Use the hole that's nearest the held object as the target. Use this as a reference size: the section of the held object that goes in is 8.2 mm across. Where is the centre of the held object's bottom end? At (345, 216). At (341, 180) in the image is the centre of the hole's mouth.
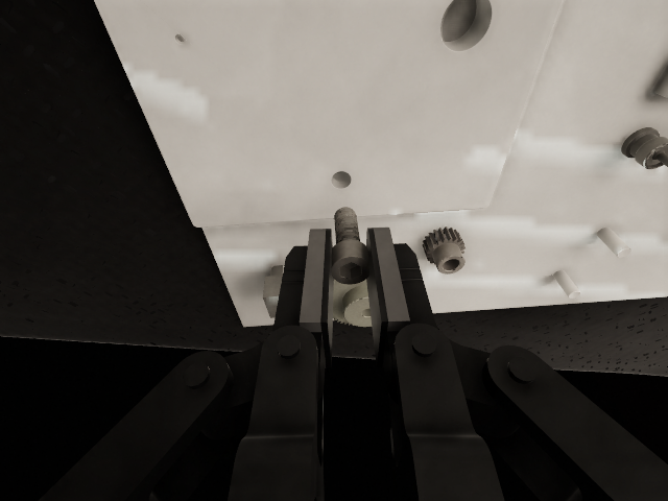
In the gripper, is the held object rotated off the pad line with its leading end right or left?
left
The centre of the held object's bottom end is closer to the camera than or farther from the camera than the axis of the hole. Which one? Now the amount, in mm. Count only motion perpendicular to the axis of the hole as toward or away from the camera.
closer, 6.6 mm
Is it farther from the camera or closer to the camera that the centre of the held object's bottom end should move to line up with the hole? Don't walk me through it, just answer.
farther
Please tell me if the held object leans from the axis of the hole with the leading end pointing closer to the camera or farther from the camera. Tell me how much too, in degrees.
farther, 1°
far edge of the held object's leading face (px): (346, 224)
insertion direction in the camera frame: [-0.06, -0.70, 0.71]
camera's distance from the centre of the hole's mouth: 15.5 cm
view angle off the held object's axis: 38°
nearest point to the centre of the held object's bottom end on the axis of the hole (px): (347, 229)
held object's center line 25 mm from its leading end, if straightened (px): (351, 265)
